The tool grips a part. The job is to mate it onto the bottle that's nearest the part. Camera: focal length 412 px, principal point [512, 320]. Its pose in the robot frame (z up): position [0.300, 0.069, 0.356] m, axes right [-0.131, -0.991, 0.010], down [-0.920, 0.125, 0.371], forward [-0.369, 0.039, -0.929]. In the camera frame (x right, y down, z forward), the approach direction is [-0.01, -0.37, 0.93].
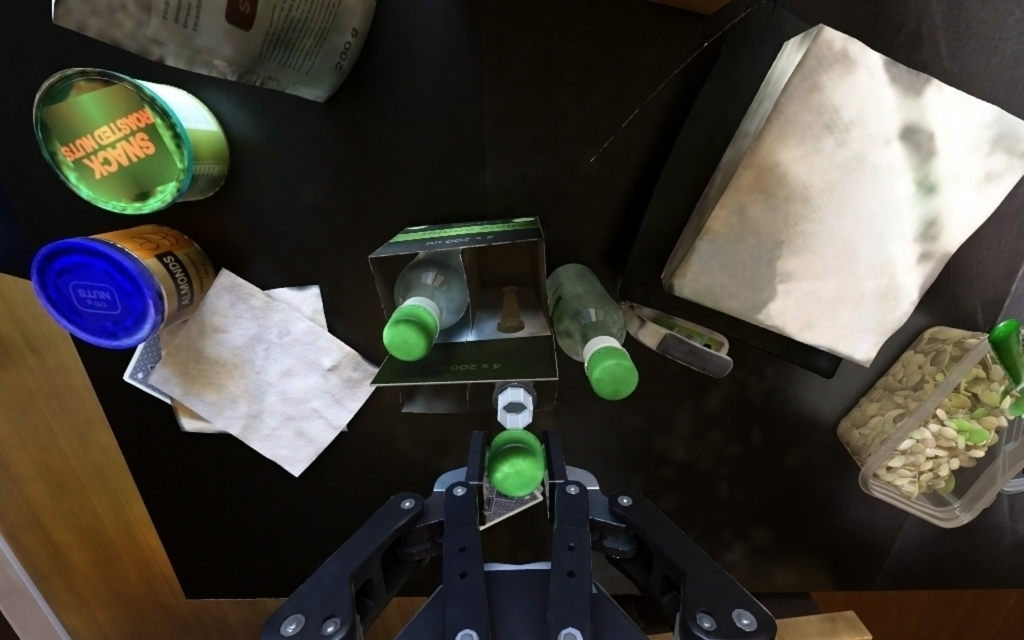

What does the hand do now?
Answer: Swing the part's rear end 15° away from the camera, pivoting on its leading end. Shift the part 1.8 mm away from the camera. Then push it straight on.
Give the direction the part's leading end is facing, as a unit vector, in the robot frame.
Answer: [-0.27, 0.02, -0.96]
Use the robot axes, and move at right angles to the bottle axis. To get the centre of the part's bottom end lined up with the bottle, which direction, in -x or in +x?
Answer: -x
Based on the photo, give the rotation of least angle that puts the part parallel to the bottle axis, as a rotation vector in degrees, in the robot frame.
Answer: [-1, -15, 0]
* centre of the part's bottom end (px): [515, 454]
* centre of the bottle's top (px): [515, 414]
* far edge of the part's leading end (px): [516, 480]
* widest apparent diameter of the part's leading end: 54 px
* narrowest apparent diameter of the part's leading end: 51 px
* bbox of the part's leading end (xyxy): [489, 428, 542, 479]
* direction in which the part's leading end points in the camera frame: [0.00, -0.11, 0.99]
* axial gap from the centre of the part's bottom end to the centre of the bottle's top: 34.6 mm
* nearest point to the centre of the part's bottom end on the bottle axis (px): [516, 457]
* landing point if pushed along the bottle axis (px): [514, 412]
